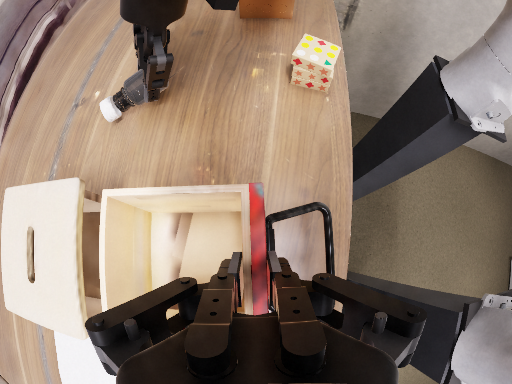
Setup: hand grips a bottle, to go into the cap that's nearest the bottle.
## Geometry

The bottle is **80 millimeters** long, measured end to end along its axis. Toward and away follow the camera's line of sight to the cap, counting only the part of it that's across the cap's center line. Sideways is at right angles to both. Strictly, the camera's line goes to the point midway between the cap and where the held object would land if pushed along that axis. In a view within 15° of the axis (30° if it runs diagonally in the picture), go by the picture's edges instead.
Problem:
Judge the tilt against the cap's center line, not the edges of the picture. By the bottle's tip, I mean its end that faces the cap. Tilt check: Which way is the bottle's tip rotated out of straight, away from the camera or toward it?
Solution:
The tip is rotated 8° away from the camera.

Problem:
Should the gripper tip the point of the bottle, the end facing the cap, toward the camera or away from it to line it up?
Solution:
Toward the camera

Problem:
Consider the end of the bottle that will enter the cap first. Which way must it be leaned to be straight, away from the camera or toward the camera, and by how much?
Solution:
Toward the camera, 8°

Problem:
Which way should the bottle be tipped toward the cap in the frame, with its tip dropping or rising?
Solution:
rising

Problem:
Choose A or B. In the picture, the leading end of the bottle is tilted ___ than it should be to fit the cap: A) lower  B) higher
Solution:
A

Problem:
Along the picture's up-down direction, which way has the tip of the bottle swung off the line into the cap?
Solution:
Downward
